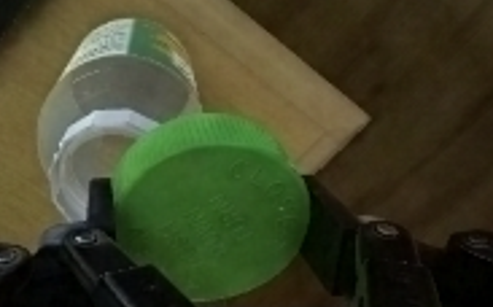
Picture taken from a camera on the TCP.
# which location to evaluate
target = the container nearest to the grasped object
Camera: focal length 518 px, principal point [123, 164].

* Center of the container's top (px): [114, 184]
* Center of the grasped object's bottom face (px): [200, 194]
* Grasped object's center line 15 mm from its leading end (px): [209, 223]
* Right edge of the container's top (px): [182, 185]
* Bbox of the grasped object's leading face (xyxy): [109, 112, 291, 262]
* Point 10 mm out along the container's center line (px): [112, 196]
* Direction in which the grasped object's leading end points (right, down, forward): [-0.05, -0.53, 0.85]
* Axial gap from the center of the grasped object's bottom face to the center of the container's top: 32.7 mm
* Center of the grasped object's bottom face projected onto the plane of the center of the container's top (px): [193, 153]
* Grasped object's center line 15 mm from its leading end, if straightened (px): [204, 218]
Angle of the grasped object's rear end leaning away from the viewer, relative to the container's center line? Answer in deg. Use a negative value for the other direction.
7
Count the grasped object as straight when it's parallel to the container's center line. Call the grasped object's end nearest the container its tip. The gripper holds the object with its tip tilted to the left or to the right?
The tip is tilted to the left.
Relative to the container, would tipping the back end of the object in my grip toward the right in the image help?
No
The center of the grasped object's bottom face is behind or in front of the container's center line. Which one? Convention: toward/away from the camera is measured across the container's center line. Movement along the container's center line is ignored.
In front
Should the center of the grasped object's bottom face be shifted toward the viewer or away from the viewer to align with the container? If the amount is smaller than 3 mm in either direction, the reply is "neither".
Away
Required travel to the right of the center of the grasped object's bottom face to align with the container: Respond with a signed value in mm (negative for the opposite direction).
-30.6
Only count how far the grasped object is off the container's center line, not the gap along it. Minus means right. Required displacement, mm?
30.6 mm
